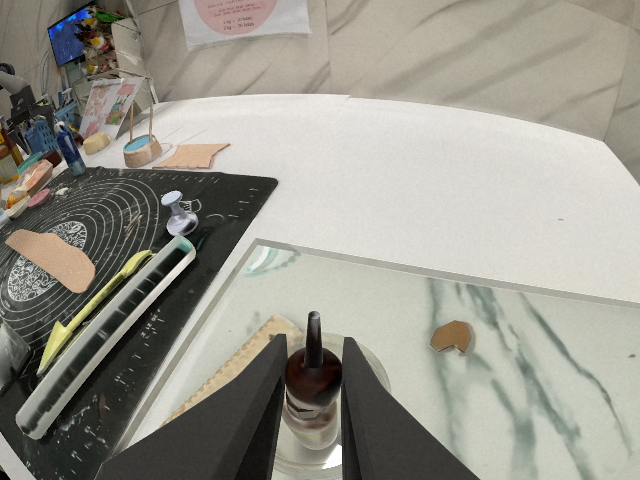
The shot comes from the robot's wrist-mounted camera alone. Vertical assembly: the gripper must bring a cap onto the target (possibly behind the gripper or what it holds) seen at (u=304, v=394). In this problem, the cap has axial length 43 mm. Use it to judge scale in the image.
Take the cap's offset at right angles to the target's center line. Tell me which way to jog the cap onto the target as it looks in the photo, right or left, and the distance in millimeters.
Left, 4.0 millimeters

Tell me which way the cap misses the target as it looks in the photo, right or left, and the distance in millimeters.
Right, 4.0 millimeters

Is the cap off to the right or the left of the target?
It's off to the right.

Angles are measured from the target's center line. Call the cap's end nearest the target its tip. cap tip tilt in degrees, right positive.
-7

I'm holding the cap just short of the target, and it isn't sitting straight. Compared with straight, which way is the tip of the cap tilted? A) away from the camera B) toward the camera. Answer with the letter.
B

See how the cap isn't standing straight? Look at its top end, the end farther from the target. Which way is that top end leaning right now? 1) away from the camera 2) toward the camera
1
